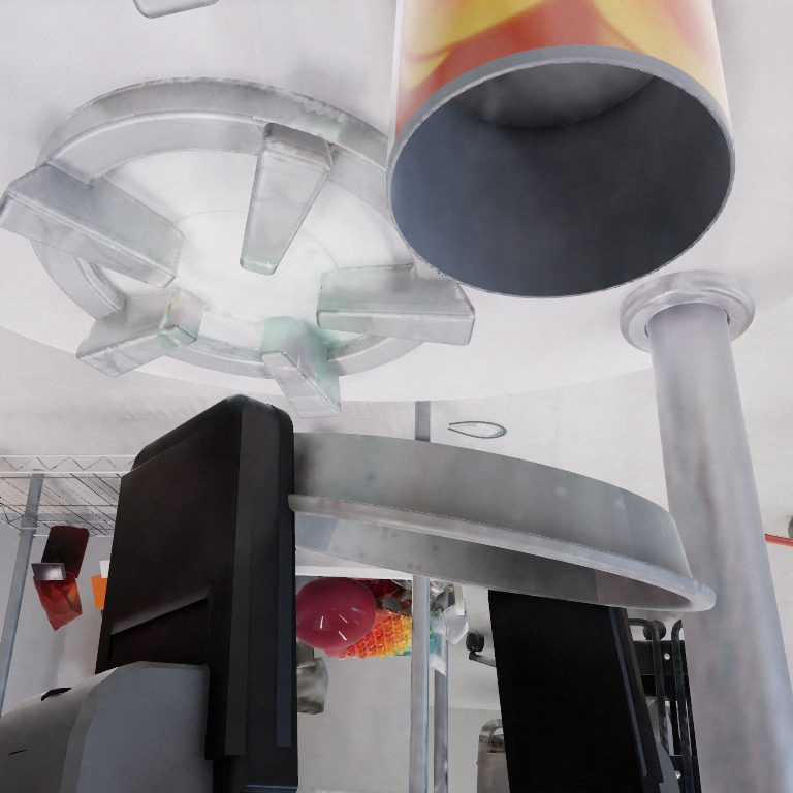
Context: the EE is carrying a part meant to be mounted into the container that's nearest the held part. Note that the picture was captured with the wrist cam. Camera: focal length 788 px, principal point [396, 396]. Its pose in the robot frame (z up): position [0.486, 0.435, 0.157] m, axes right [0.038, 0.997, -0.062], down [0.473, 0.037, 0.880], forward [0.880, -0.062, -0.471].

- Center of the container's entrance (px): [553, 201]
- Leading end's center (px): [453, 493]
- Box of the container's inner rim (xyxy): [391, 61, 729, 296]
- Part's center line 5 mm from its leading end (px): [446, 530]
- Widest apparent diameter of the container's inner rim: 339 px
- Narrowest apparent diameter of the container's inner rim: 230 px
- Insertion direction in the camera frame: [0.06, -0.88, 0.47]
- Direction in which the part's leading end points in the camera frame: [0.18, -0.94, 0.27]
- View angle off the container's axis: 48.1 deg
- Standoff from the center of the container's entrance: 63.8 mm
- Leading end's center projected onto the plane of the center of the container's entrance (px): [463, 143]
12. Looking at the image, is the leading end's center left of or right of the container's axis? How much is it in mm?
Left, 15.8 mm
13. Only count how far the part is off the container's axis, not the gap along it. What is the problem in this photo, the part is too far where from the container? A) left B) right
A
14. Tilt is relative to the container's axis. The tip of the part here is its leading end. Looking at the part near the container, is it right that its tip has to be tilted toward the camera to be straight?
No
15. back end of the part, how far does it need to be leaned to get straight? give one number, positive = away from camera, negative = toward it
-10.9°
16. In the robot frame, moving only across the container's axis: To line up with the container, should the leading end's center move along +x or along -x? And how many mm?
+x, 13.8 mm
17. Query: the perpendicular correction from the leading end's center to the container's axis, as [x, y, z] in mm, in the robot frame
[13.8, 17.2, 0.0]
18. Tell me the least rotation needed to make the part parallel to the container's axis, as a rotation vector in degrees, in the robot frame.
[-8, -12, 0]
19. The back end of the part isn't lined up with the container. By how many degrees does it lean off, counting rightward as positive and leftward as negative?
-8.7°
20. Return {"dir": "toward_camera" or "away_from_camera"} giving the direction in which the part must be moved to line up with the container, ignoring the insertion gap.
{"dir": "away_from_camera"}
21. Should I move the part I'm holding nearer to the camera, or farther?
I should move it farther.
